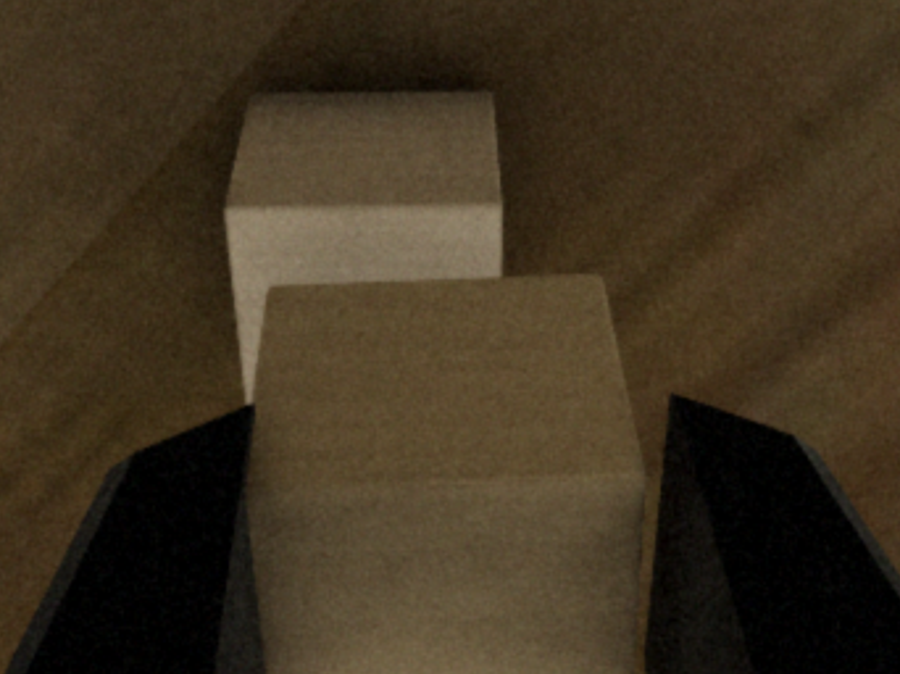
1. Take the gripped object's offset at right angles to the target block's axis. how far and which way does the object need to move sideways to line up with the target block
7.1 mm left
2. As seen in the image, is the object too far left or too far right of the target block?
Too far right
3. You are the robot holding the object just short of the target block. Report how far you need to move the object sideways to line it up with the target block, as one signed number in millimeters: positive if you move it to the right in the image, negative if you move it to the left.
-7.1 mm
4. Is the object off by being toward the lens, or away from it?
Toward the lens, 7.9 mm.
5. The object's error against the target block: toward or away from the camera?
Toward
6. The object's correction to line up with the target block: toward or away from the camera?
Away
